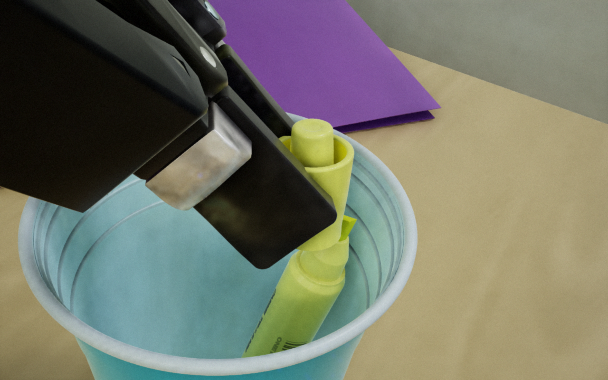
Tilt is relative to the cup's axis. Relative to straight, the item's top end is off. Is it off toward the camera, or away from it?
away
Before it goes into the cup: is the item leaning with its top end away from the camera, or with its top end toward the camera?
away
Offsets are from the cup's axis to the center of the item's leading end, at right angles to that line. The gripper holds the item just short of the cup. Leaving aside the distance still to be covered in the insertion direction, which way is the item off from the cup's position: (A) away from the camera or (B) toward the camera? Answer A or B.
B
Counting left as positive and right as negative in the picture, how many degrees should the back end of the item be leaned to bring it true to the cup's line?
-3°
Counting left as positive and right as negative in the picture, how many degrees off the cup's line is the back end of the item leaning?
3°
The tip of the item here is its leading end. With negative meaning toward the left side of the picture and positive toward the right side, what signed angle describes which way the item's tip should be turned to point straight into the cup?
-3°
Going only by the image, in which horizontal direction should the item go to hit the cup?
Leftward
